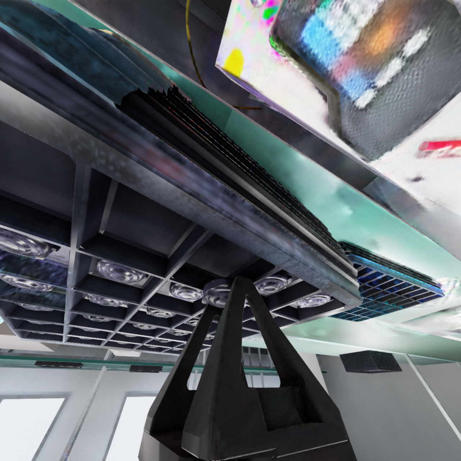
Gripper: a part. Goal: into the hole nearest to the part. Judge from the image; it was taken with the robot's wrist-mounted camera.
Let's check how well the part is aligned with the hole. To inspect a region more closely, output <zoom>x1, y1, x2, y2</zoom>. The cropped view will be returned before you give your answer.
<zoom>150, 150, 330, 330</zoom>
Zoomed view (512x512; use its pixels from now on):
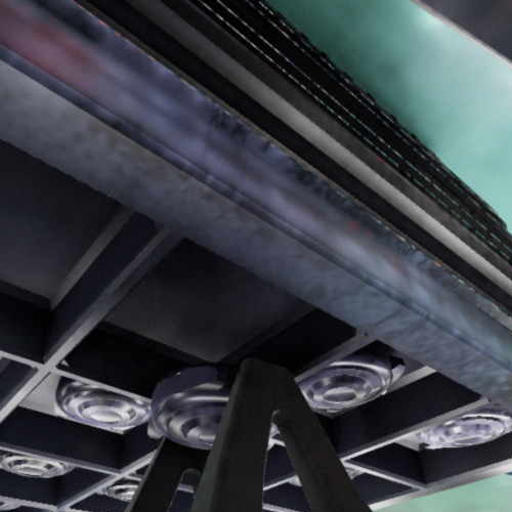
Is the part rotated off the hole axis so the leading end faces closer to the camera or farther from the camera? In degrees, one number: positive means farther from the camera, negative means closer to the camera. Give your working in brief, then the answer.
If it were straight, the part would be seen about 64° from end-on
It's seen about 64° from end-on
Its back end leans 64 - 64 = 0°
Final answer: 0
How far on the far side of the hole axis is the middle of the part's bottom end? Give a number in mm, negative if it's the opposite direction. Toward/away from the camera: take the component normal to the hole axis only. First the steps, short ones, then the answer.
Leading end at (219, 393), hole at (204, 352)
Gap along the axis ≈ 4.1 mm
Pushed straight in, it lands at (219, 381)
Its miss has a component of 28.4 px farther from the camera
Scale that way ≈ 1.72 px/mm
Offset = 28.4 / 1.72 = 16.5 mm
Final answer: +16.5
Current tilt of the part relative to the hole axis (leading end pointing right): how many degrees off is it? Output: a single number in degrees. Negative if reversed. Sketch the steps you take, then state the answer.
Leading end at (219, 393)
10 mm back along its center line: (219, 427)
If it were straight, that would be at (219, 427)
The difference has a component of 0.1 px right
At about 3.5 px/mm, that's 0.1 / 3.5 = 0.0 mm
Its back end leans asin(0.0 / 10) = 0° that way
Final answer: 0
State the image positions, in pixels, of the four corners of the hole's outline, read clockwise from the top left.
(183, 237), (369, 335), (217, 420), (55, 367)
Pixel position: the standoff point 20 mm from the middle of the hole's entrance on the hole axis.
(201, 424)
